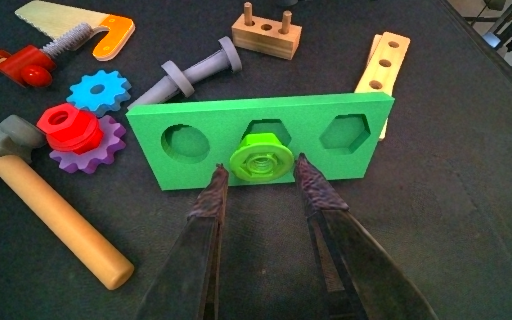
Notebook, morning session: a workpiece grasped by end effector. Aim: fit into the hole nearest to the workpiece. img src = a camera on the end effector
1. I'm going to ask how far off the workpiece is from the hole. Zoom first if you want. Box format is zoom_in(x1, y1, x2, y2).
zoom_in(200, 80, 320, 200)
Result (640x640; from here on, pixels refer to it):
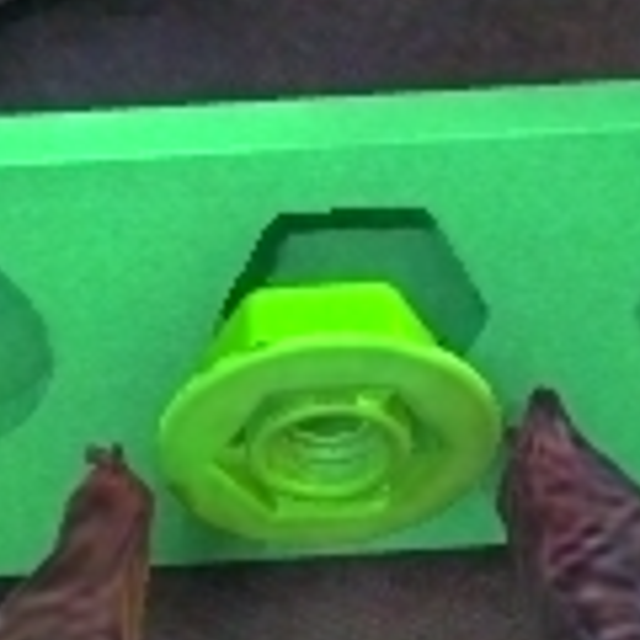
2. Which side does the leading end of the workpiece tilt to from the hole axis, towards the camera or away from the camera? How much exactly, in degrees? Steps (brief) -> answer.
Leading end at (319, 365)
10 mm back along its center line: (327, 438)
If it were straight, that would be at (326, 421)
The difference has a component of 18.9 px away from the camera
At about 7.77 px/mm, that's 18.9 / 7.77 = 2.4 mm
Its tail end leans asin(2.4 / 10) = 14° that way, so its leading end points towards the camera
Answer: 14 deg towards
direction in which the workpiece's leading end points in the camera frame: [-0.07, -0.78, 0.62]
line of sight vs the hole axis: 33 deg
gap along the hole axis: 7.6 mm
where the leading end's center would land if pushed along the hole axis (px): (315, 327)
